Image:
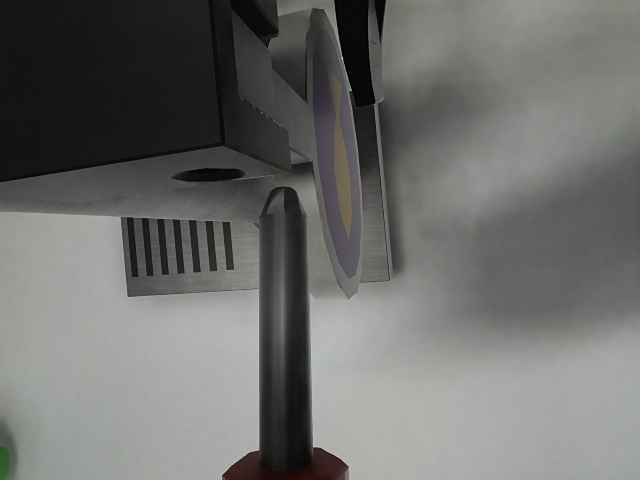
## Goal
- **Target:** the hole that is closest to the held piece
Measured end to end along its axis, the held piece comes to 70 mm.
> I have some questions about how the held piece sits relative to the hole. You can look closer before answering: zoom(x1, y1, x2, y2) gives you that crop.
zoom(150, 130, 440, 420)
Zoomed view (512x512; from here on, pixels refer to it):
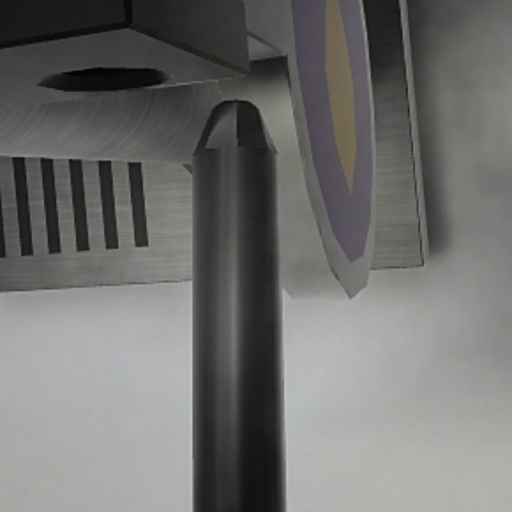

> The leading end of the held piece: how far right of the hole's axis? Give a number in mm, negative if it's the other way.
9

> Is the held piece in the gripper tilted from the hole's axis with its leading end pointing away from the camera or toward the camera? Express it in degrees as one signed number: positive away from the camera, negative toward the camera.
9.2

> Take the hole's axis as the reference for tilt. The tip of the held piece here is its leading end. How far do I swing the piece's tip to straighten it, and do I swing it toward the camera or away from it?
9.2°, toward the camera

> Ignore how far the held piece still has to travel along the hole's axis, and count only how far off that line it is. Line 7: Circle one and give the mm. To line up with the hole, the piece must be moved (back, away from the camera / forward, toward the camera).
Forward, toward the camera, 1 mm

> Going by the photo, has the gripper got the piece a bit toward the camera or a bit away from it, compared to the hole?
A bit away from the camera, 1 mm.

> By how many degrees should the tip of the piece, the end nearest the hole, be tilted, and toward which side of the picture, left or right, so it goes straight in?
5.1° to the left

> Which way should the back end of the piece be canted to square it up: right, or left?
It should be canted right.

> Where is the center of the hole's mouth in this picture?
(106, 75)

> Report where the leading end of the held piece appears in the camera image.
(235, 104)

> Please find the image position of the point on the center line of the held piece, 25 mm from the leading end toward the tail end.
(239, 447)

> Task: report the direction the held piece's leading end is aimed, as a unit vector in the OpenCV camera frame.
[-0.03, -0.98, 0.17]

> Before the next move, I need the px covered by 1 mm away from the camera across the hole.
2.8

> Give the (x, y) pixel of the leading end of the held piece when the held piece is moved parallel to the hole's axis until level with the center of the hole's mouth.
(232, 70)

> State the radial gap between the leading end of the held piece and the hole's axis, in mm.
9 mm
